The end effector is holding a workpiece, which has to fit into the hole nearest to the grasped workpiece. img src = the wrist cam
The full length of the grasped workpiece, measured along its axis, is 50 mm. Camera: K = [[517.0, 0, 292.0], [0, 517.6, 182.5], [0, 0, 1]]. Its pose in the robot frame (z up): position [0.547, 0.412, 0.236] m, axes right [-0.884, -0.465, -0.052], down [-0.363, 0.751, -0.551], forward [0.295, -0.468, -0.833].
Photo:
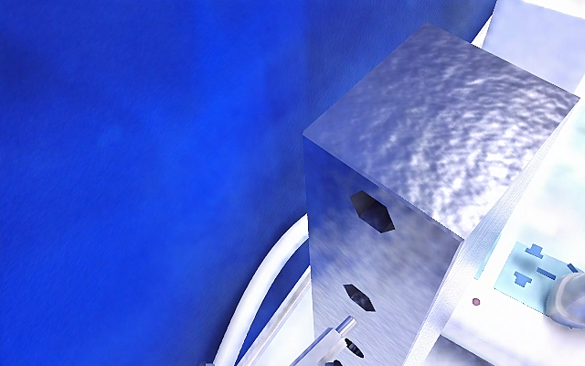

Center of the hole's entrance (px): (359, 298)
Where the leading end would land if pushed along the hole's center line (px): (368, 303)
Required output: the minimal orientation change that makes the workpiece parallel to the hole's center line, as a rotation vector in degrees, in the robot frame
[-1, 0, 4]
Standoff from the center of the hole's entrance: 0.0052 m
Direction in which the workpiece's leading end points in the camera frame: [0.73, -0.58, 0.36]
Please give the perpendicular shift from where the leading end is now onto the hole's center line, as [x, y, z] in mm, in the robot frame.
[2.6, -0.7, -1.6]
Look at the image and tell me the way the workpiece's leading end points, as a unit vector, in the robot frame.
[-0.33, -0.94, -0.01]
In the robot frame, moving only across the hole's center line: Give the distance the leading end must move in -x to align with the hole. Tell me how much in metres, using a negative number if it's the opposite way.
-0.0026
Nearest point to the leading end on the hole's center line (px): (344, 314)
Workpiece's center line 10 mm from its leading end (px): (321, 352)
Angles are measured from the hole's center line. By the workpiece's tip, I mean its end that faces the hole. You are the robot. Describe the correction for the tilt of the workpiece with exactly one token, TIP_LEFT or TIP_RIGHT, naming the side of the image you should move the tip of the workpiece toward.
TIP_LEFT
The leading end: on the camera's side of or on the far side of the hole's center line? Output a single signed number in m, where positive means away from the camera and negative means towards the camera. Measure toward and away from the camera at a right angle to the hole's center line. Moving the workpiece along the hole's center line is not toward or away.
-0.0020
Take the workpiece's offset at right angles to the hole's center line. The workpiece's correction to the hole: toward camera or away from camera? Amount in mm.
Away from camera, 2.0 mm.
